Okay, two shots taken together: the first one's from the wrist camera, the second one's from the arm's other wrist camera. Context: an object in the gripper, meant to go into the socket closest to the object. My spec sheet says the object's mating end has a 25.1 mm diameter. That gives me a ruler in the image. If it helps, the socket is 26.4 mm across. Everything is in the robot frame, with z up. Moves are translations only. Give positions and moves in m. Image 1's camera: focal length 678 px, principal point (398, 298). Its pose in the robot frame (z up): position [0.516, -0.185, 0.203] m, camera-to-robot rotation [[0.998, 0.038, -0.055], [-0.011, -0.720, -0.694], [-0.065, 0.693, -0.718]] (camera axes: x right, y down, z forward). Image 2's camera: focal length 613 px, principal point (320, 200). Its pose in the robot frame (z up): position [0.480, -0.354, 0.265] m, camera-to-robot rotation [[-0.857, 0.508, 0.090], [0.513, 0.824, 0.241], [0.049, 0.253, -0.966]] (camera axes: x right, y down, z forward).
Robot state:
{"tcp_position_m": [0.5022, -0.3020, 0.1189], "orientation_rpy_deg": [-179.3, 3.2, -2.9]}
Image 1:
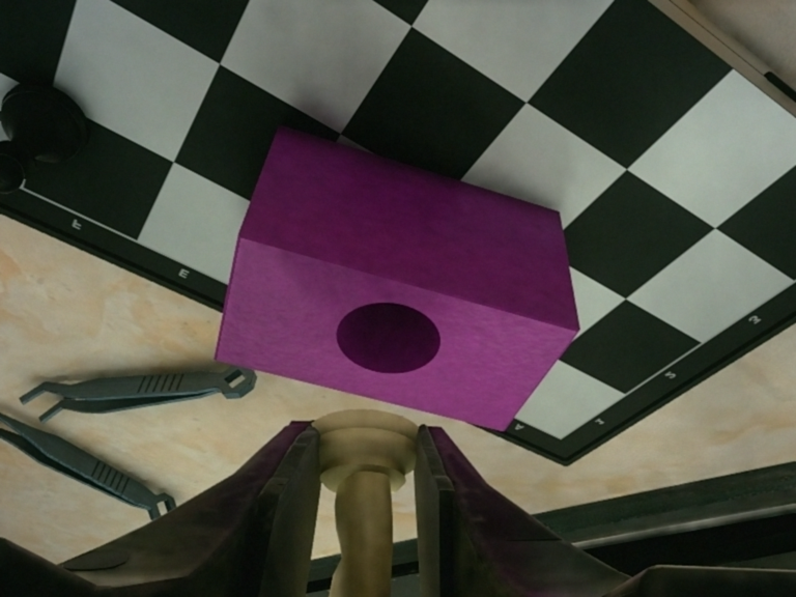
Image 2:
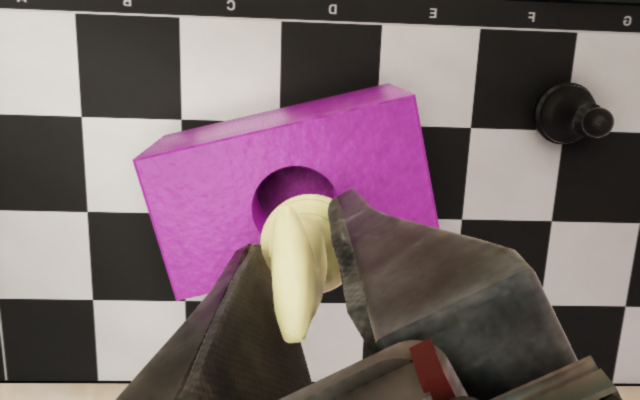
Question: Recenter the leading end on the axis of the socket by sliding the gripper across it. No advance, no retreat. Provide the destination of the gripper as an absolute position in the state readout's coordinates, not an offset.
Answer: [0.5050, -0.3044, 0.1189]
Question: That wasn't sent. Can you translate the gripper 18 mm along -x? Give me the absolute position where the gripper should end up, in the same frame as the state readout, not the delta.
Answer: [0.4842, -0.3020, 0.1189]
